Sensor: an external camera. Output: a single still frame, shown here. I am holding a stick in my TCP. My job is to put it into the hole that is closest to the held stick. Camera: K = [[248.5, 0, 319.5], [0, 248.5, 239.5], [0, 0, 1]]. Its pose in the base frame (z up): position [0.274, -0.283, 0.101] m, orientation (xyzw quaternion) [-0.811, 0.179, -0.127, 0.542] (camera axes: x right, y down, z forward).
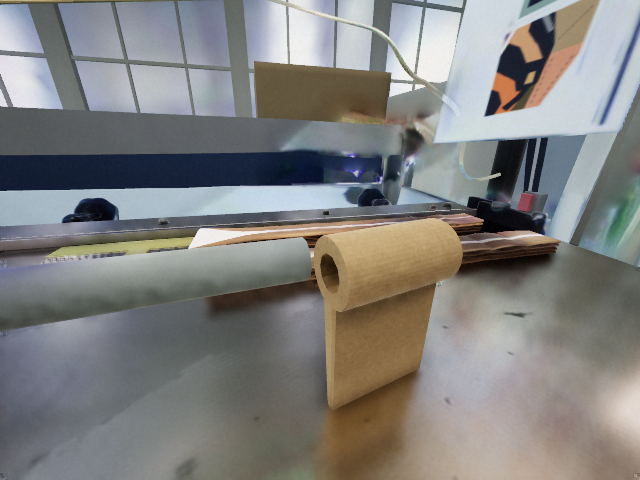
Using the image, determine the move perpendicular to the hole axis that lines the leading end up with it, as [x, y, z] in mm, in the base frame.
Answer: [0.0, 1.1, -7.7]
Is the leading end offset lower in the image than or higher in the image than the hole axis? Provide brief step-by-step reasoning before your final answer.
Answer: Leading end at [304, 258], hole at [329, 273]
Gap along the axis ≈ 9.0 mm
Pushed straight in, it lands at [331, 253]
Its miss has a component of 19.0 px toward the top of the picture
Scale that way ≈ 3.15 px/mm
Offset = 19.0 / 3.15 = 6.0 mm
Answer: Higher
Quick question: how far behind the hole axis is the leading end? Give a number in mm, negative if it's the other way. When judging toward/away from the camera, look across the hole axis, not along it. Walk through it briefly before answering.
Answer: Leading end at [304, 258], hole at [329, 273]
Gap along the axis ≈ 9.0 mm
Pushed straight in, it lands at [331, 253]
Its miss has a component of 6.5 px toward the viewer
Scale that way ≈ 1.32 px/mm
Offset = 6.5 / 1.32 = 4.9 mm
Answer: -4.9
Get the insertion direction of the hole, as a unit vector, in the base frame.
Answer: [1.00, 0.00, 0.00]
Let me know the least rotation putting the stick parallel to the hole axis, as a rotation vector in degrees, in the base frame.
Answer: [0, -1, 5]
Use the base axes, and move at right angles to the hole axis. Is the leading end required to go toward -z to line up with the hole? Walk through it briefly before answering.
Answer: Move toward the bottom of the picture ≈ 6.0 mm, along [0.00, -0.51, -0.86]
Move away from the viewer ≈ 4.9 mm, along [0.00, 0.86, -0.51]
z: 6.0 × -0.86 + 4.9 × -0.51 = -7.7 mm
Answer: Yes
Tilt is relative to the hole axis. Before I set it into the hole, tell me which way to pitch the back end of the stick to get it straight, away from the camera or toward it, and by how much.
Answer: Toward the camera by 3°
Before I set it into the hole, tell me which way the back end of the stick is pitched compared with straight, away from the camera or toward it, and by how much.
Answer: Away from the camera by 3°
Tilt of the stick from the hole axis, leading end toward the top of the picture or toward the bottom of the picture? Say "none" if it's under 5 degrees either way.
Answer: none
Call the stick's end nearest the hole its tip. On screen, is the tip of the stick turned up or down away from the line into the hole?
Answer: down
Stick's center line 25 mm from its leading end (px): [213, 271]
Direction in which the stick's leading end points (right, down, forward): [0.94, -0.10, 0.34]
